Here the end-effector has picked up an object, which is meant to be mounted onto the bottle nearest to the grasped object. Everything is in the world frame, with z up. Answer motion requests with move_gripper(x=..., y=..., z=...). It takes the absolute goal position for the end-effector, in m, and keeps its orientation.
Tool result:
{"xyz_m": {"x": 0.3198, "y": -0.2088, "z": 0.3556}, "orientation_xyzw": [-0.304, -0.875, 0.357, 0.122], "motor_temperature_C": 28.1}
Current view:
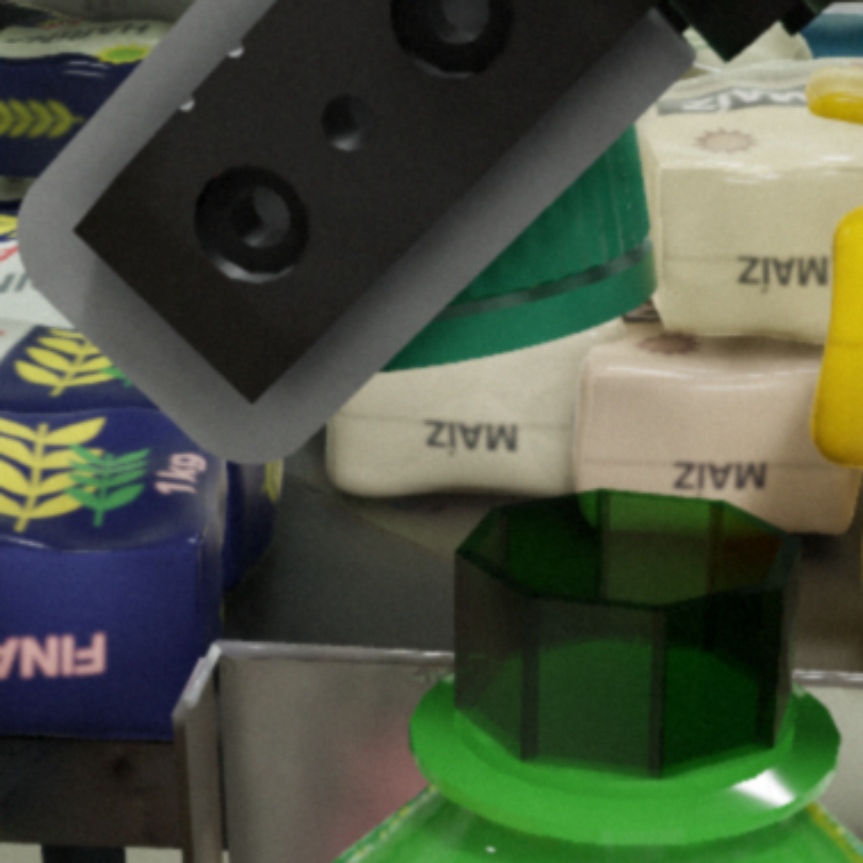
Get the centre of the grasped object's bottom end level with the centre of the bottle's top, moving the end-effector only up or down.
move_gripper(x=0.3198, y=-0.2088, z=0.3384)
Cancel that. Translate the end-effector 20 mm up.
move_gripper(x=0.3198, y=-0.2088, z=0.3756)
